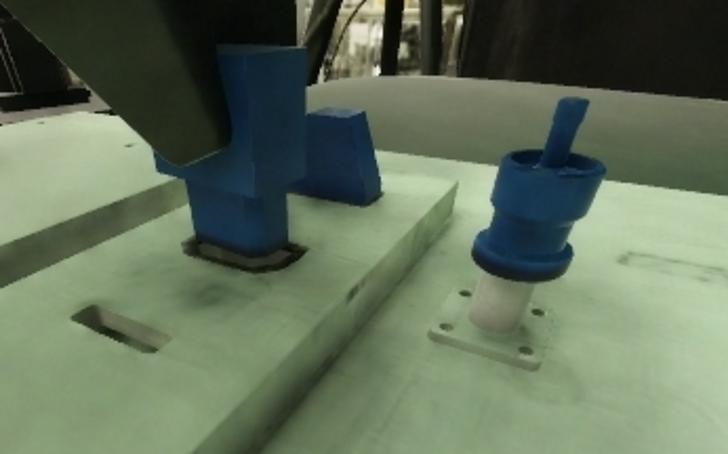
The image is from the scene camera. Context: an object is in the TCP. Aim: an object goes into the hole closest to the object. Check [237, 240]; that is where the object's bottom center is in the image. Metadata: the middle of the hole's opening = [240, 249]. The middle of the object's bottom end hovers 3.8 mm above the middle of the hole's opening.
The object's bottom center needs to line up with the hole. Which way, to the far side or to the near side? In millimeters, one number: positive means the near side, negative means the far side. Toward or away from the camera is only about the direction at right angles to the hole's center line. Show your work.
Bottom at [237, 240], hole at [240, 249]
Gap along the axis ≈ 3.8 mm
Pushed straight in, it lands at [239, 260]
Its miss has a component of 11.2 px to the near side
Scale that way ≈ 2.43 px/mm
Offset = 11.2 / 2.43 = 4.6 mm
Final answer: -4.6
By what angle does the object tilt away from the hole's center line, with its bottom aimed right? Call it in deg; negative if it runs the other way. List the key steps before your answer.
Bottom at [237, 240]
20 mm back along its center line: [222, 106]
If it were straight, that would be at [223, 106]
The difference has a component of 1.1 px left
At about 7.11 px/mm, that's 1.1 / 7.11 = 0.2 mm
Its tail end leans asin(0.2 / 20) = 1° that way, so its bottom points right
Final answer: 1
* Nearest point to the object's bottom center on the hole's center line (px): [238, 229]
